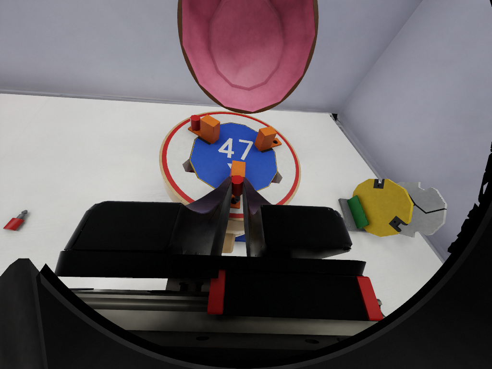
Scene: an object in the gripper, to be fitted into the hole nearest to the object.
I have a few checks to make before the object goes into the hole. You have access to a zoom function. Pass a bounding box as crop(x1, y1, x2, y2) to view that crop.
crop(180, 140, 280, 240)
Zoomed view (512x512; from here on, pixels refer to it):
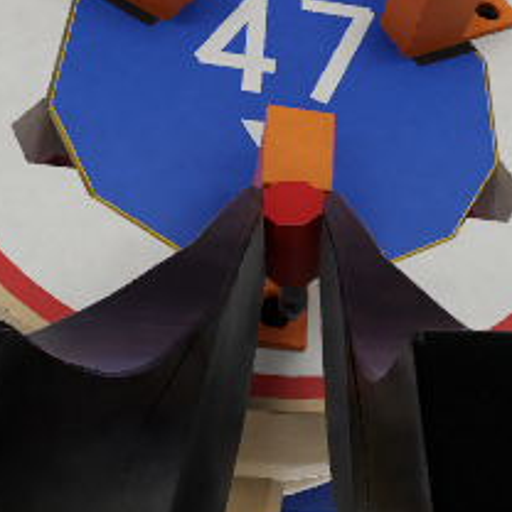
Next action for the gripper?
Tilt the object's top 13.1 degrees to the right and 11.4 degrees nearer to the camera, pivoting on its bottom. Move the object 0.4 cm to the left and 0.2 cm further from the camera. Then guide it straight in.
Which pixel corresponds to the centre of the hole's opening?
(275, 309)
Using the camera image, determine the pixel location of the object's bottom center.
(293, 315)
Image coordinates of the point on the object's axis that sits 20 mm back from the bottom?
(292, 246)
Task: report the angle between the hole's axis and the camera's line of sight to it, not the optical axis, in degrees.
27.7
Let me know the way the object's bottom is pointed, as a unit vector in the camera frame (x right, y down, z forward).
[-0.03, 0.73, 0.68]
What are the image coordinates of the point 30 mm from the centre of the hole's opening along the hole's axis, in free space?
(298, 235)
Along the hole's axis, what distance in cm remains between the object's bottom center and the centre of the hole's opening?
0.3 cm
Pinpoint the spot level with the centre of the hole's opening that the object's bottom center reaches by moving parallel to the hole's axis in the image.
(290, 322)
